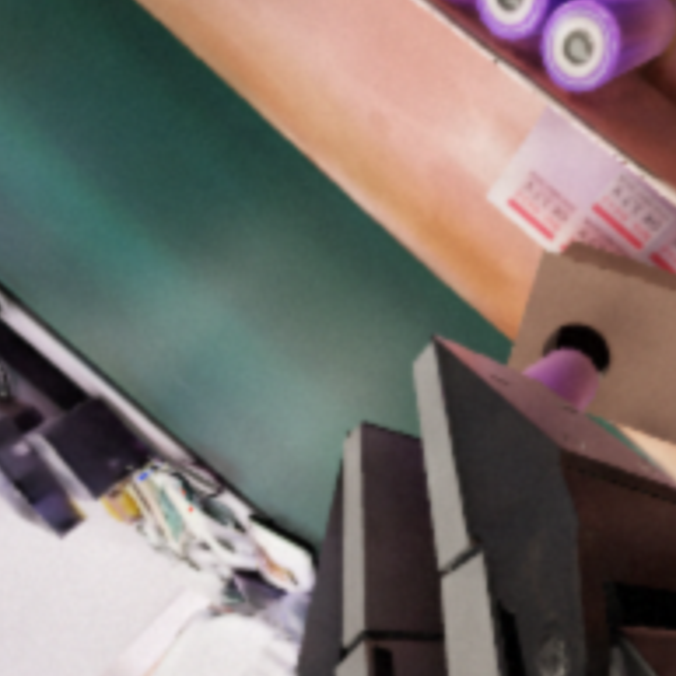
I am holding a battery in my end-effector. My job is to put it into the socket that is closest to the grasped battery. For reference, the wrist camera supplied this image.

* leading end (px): (569, 378)
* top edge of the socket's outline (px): (575, 323)
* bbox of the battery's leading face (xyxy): [540, 348, 599, 407]
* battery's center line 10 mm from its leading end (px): (558, 387)

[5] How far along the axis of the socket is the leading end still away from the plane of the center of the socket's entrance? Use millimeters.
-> Can't tell exactly when looking along the axis: probably 9 to 27 mm. A look from the side would help.
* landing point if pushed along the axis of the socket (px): (575, 370)

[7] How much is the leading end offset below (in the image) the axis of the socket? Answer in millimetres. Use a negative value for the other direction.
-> 4.1

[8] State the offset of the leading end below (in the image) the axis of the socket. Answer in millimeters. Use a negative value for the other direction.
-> 4.1

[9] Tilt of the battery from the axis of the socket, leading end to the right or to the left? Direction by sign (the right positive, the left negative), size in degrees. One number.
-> 9
